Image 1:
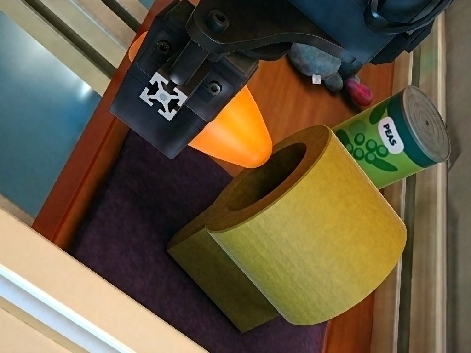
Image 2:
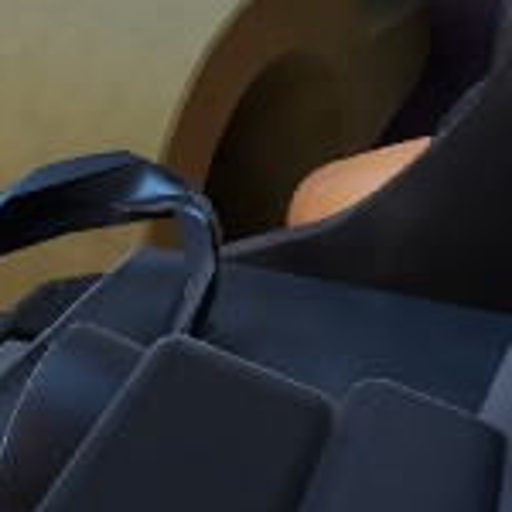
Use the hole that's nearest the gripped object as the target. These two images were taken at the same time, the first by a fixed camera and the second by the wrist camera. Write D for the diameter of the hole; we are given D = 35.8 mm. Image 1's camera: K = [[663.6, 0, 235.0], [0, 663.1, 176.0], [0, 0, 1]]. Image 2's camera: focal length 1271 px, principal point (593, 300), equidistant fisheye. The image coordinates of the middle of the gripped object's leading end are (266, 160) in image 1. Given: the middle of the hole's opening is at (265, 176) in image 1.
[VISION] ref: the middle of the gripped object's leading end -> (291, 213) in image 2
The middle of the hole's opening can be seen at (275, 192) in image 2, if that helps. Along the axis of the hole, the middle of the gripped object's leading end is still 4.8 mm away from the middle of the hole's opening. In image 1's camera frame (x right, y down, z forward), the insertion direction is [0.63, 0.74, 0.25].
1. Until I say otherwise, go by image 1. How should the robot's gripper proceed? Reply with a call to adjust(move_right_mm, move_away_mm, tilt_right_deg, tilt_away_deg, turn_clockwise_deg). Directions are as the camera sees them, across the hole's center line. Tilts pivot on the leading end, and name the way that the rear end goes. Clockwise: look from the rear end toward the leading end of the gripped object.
adjust(-3.7, 2.5, 8, -1, 0)
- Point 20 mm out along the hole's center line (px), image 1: (229, 133)
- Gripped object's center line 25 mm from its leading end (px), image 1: (213, 112)
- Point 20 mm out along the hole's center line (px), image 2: (423, 234)
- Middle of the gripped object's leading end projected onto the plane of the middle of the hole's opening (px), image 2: (256, 203)
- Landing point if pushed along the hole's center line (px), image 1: (274, 171)
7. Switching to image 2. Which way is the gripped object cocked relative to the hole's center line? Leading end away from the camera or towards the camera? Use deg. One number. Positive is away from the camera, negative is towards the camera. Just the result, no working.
-5
